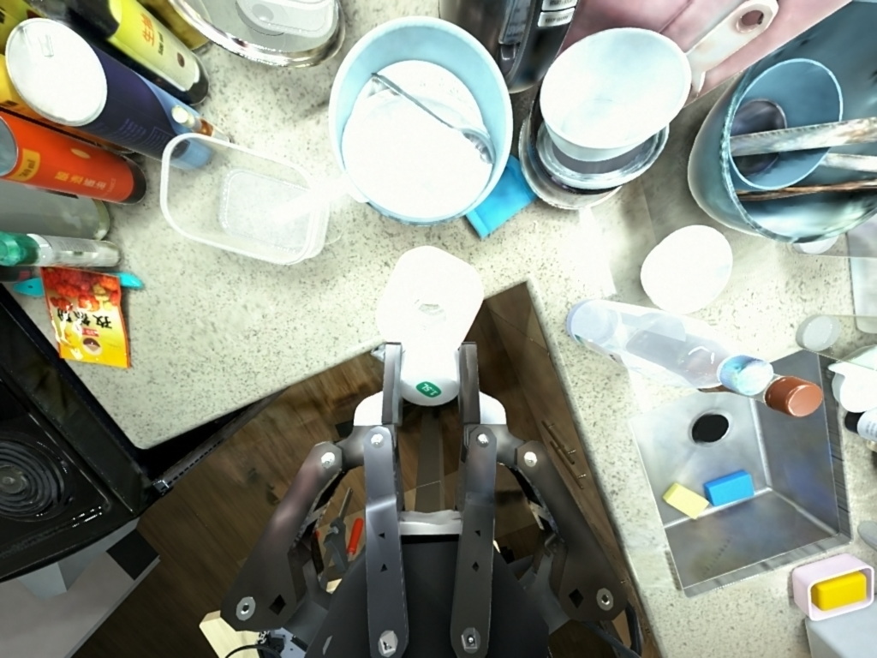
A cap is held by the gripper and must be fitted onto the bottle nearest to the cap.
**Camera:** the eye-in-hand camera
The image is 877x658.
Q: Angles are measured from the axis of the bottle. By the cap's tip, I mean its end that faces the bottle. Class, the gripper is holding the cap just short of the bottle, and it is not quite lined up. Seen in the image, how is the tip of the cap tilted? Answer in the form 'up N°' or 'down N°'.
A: up 29°
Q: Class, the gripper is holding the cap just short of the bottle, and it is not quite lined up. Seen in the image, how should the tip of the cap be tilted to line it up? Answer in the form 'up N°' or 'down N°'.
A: down 29°
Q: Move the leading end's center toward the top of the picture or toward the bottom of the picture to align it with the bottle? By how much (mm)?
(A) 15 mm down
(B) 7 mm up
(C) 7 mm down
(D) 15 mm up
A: D
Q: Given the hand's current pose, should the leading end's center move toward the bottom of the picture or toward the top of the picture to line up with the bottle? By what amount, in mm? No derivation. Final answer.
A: 15 mm up
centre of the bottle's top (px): [430, 320]
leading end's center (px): [429, 356]
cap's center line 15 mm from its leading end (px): [429, 378]
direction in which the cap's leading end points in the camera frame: [-0.02, -0.66, 0.75]
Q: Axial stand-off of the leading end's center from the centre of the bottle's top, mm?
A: Hard to tell from nearly end-on: roughly 8 to 25 mm. A look from the side would help.
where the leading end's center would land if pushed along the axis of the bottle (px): [429, 344]
